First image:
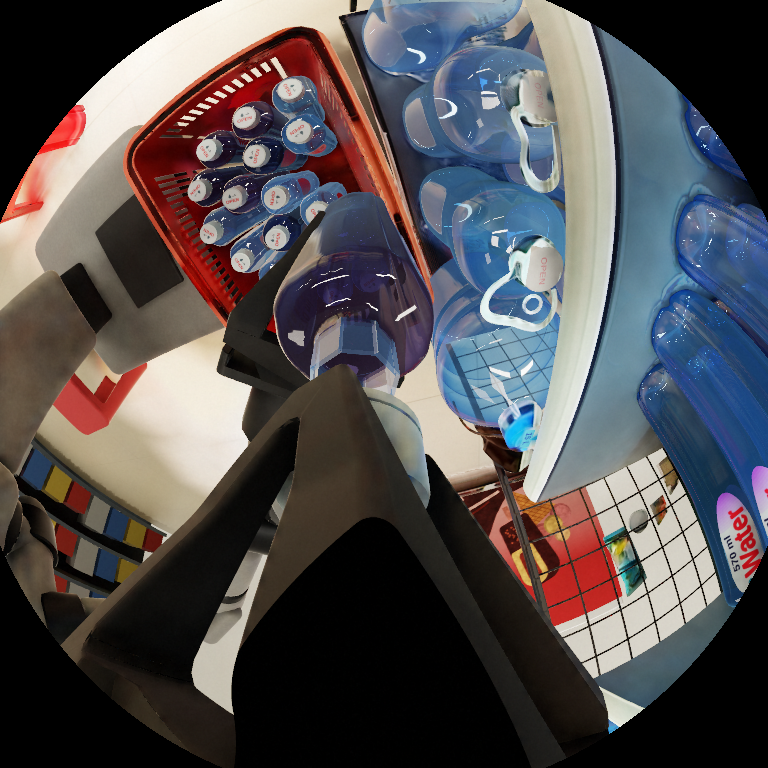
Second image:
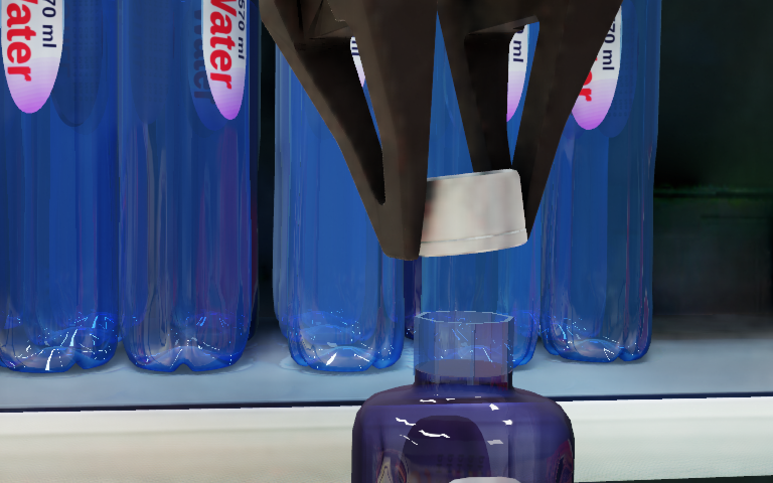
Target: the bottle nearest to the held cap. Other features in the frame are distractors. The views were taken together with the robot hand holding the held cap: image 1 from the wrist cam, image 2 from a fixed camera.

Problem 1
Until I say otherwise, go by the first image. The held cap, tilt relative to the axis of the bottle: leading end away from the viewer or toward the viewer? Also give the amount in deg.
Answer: 7° away
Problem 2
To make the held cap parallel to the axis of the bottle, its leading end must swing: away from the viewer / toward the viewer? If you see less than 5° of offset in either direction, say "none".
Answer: Toward
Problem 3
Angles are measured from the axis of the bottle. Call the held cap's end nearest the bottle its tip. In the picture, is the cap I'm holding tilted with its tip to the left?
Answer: No
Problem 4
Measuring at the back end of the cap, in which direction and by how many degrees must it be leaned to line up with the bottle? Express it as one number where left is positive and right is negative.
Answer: -3°
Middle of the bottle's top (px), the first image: (353, 384)
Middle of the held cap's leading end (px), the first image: (354, 437)
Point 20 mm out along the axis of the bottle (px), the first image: (353, 443)
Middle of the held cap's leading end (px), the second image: (466, 248)
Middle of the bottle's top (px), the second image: (464, 316)
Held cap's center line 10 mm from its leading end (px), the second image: (462, 210)
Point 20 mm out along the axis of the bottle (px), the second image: (465, 241)
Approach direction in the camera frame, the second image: [-0.01, 1.00, 0.05]
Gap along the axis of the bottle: 18 mm
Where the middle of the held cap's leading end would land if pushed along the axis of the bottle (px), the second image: (465, 316)
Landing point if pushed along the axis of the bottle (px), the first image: (354, 385)
